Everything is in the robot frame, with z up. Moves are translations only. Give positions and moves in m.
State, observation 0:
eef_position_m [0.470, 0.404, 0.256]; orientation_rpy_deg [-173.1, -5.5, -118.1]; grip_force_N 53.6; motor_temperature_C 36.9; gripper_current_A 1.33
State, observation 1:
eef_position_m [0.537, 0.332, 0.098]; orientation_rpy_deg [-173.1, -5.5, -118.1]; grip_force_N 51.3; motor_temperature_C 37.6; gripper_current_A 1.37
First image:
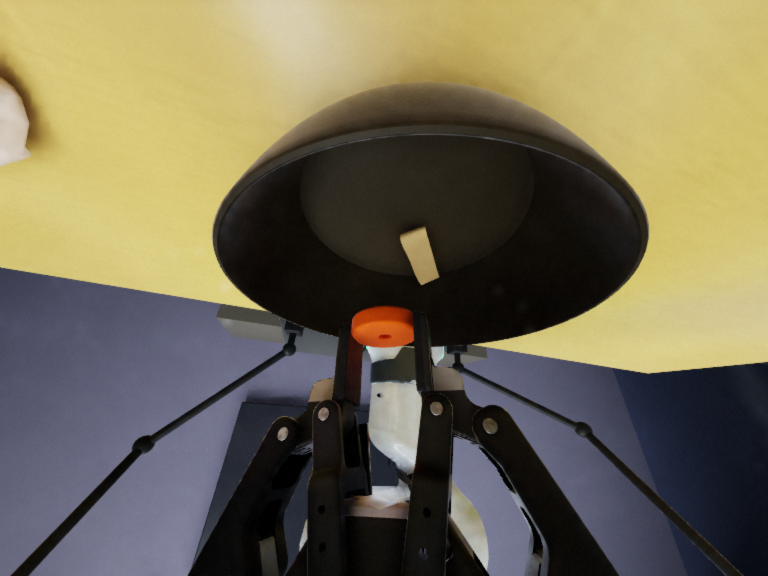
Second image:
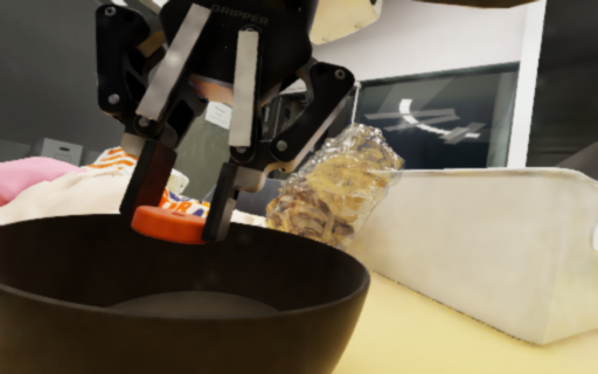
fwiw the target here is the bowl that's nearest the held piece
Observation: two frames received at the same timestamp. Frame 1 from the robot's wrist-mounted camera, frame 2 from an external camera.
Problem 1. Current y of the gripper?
0.332
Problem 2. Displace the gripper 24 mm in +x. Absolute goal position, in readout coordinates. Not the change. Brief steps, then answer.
Now at [0.537, 0.332, 0.098]
Move by [0.024, 0.000, 0.000]
x: 0.537 + 0.024 = 0.561
y: 0.332 + 0.000 = 0.332
z: 0.098 + 0.000 = 0.098
So: [0.561, 0.332, 0.098]
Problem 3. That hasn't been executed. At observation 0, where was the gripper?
[0.470, 0.404, 0.256]
